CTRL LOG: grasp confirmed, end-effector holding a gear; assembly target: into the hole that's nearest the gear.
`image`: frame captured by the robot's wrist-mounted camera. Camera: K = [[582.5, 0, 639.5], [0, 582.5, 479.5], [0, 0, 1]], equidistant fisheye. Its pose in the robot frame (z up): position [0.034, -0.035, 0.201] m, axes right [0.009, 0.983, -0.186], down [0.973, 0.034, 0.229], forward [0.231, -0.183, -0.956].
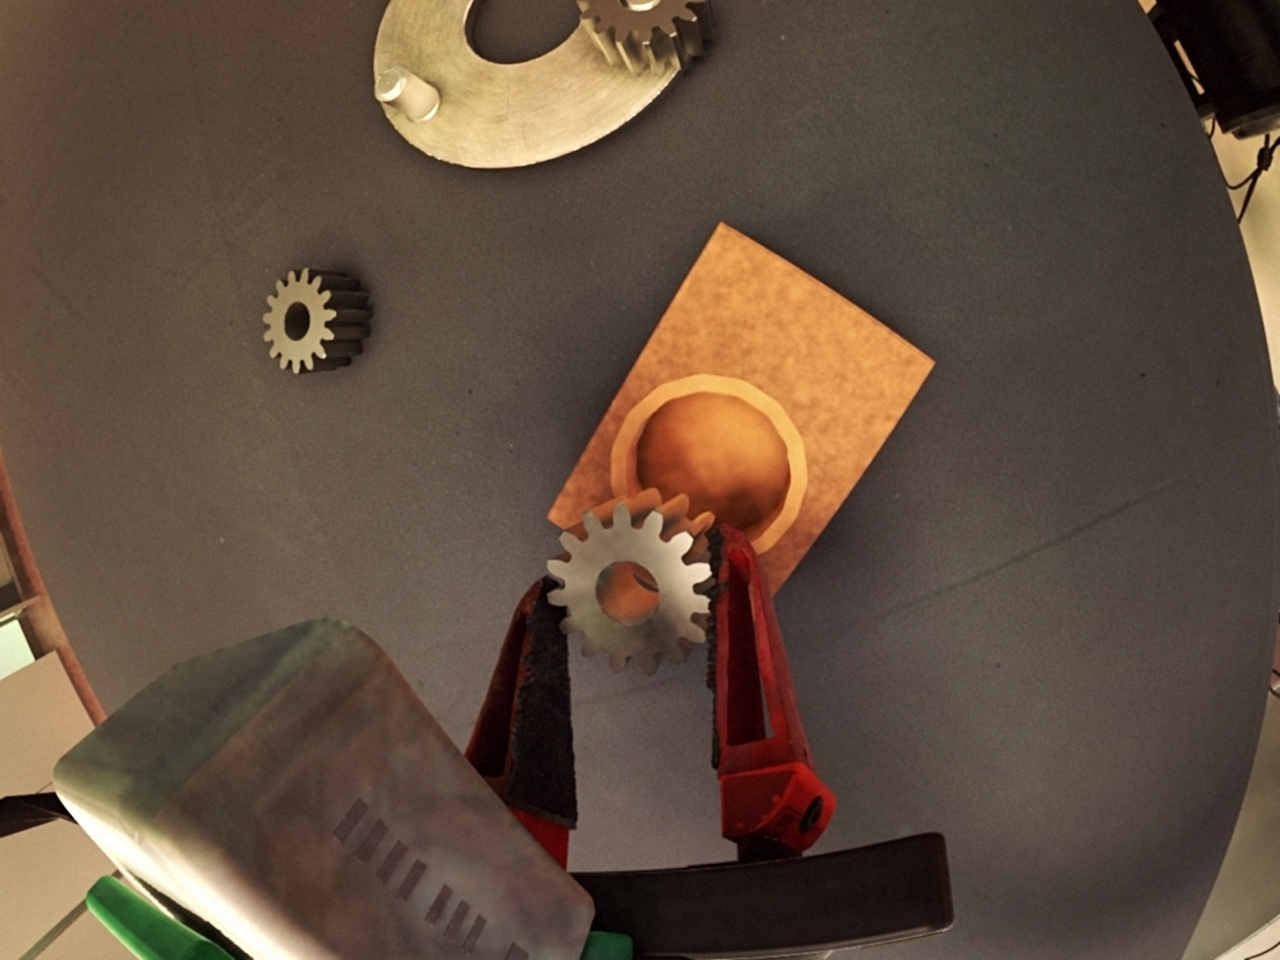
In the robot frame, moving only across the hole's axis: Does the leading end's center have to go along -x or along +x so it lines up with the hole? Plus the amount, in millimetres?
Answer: 22 mm -x

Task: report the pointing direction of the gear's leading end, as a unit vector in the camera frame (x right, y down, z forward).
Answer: [0.31, -0.12, 0.94]

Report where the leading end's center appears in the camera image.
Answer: (657, 565)

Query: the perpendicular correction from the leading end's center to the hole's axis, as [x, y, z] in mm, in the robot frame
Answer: [-21.9, 11.8, 0.0]

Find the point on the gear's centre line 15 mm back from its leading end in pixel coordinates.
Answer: (640, 581)

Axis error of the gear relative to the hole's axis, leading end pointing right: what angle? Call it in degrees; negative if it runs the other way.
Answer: +9

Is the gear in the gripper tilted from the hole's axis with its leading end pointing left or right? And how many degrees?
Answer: 9 degrees right

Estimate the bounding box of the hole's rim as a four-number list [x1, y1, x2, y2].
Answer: [626, 392, 790, 553]

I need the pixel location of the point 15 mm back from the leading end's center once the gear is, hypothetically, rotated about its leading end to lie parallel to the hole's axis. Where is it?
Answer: (648, 587)

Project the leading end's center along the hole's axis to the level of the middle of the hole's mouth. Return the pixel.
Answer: (666, 545)

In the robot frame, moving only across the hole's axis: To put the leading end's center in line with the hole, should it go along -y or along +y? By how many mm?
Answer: 12 mm +y

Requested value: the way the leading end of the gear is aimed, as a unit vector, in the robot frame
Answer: [0.10, 0.13, -0.99]

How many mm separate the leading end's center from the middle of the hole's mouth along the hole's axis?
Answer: Unclear when looking along the axis: about 5 to 22 mm. A side view would settle it.

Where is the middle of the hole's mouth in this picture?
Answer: (707, 474)

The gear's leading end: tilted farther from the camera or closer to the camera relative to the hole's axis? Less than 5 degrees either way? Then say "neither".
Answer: neither

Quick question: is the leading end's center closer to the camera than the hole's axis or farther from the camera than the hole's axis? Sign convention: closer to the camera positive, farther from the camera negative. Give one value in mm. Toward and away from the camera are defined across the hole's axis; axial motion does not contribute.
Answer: -25

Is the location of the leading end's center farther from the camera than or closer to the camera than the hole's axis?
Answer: Farther

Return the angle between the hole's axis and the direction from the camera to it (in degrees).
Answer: 13
